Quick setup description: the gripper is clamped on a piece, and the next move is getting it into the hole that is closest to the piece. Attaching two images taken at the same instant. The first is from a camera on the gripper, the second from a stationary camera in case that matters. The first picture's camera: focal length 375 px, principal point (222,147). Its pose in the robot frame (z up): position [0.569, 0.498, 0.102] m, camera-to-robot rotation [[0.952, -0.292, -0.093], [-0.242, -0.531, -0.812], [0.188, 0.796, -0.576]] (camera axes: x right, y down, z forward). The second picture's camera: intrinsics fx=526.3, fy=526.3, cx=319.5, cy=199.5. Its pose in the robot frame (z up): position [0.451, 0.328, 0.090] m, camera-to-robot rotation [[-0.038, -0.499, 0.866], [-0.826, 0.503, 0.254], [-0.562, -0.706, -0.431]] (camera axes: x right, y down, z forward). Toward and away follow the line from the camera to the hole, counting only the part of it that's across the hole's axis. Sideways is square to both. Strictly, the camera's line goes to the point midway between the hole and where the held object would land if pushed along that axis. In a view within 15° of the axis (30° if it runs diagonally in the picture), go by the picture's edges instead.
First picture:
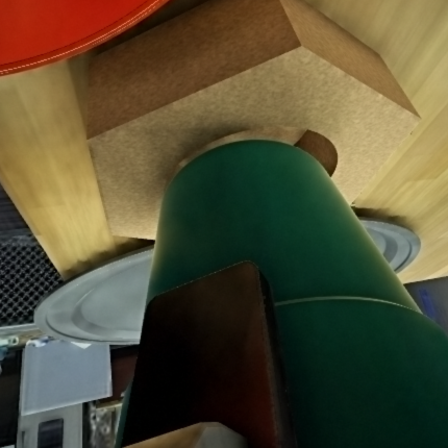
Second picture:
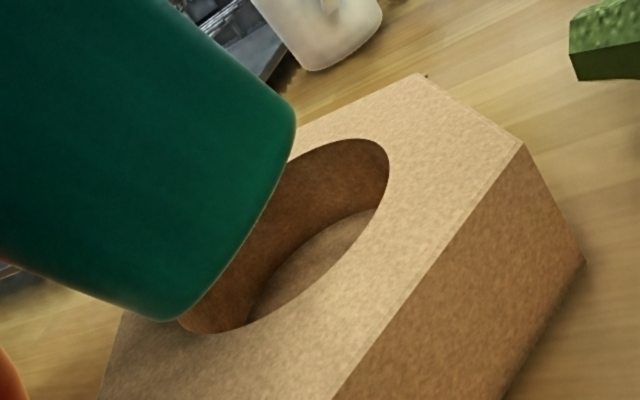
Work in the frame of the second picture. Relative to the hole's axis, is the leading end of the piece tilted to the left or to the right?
Right
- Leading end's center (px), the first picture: (246,205)
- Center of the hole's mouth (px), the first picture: (252,183)
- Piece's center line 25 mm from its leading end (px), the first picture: (260,265)
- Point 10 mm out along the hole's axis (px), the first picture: (258,207)
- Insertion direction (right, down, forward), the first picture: [-0.19, -0.80, 0.58]
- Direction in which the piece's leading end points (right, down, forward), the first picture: [-0.11, -0.58, 0.81]
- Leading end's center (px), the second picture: (231,214)
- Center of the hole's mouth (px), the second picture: (275,224)
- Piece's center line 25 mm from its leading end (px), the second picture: (136,157)
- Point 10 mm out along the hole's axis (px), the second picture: (251,196)
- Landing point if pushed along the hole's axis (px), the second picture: (257,243)
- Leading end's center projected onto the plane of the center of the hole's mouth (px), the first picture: (239,179)
